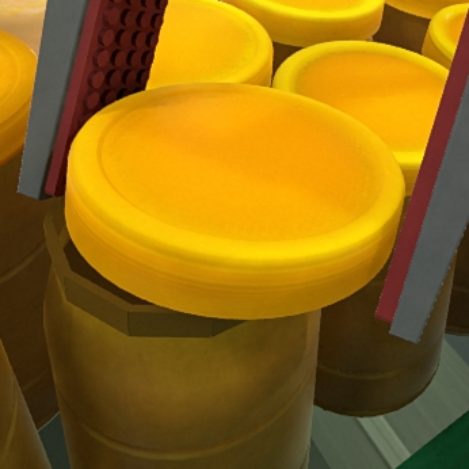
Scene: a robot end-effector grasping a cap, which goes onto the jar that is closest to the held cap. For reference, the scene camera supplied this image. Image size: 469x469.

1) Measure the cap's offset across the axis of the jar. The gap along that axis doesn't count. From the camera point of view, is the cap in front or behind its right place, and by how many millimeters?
In front, 8.0 mm

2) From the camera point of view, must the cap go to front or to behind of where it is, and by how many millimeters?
To behind, 8.0 mm

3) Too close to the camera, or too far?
Too close.

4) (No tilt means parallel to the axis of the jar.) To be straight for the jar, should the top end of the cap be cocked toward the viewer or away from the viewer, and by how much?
Toward the viewer, 9.0°

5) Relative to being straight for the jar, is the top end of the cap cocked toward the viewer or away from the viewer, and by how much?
Away from the viewer, 9.0°

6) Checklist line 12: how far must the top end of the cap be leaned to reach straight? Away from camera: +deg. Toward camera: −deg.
-9.0°

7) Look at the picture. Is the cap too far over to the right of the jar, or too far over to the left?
right

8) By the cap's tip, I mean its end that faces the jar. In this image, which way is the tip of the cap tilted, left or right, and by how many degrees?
Left, 3.3 degrees
